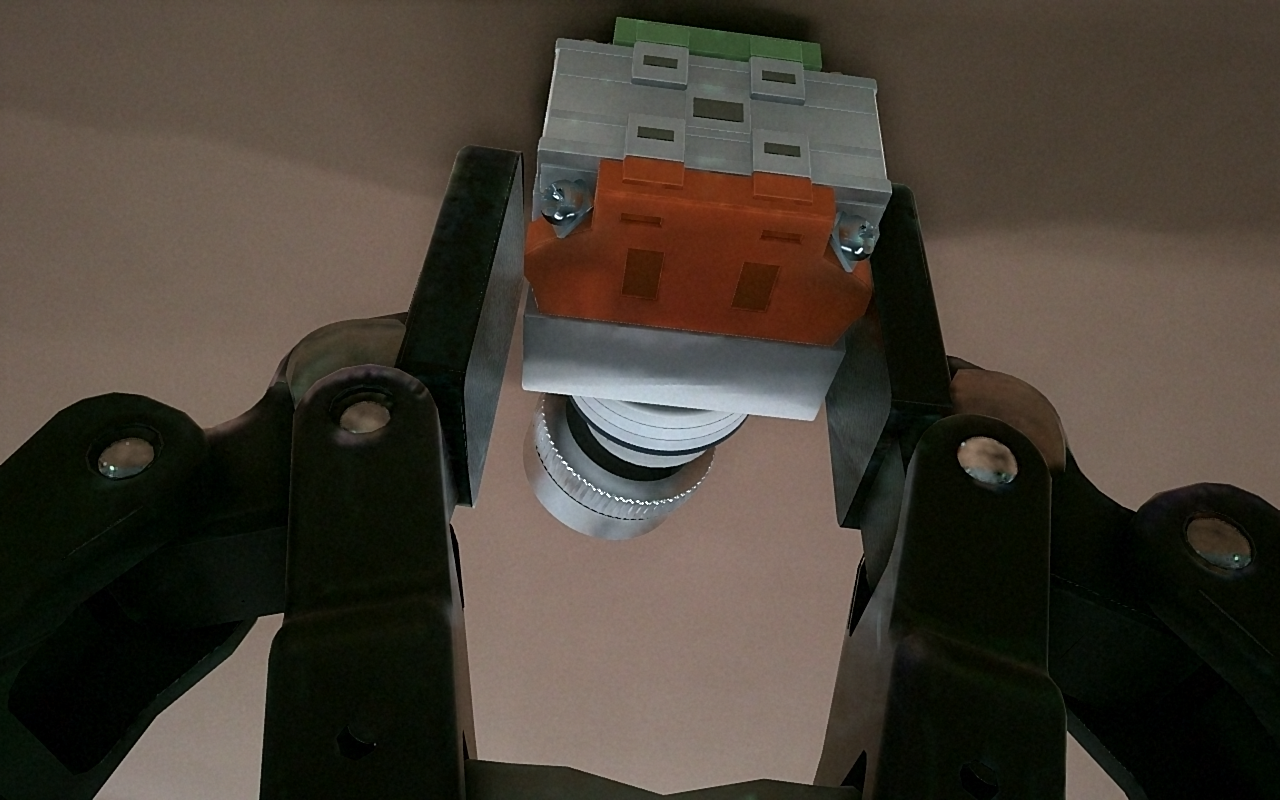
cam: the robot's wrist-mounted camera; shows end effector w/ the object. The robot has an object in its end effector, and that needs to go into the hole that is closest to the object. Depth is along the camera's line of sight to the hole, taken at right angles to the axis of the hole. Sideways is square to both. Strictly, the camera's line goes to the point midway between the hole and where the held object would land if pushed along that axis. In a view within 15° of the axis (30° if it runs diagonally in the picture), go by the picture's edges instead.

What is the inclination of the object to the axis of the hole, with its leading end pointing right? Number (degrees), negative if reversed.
12.2

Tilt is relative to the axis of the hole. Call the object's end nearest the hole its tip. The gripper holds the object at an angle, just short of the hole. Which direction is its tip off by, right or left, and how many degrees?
Right, 12.2 degrees

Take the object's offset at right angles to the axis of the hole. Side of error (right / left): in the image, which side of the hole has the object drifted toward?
Right

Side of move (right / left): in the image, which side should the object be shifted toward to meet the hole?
Left
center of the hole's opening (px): [632, 419]
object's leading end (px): [653, 409]
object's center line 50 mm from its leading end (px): [710, 147]
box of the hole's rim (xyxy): [565, 362, 696, 481]
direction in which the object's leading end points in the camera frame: [-0.11, 0.57, 0.81]
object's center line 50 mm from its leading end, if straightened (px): [814, 168]
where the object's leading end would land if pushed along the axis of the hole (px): [642, 424]
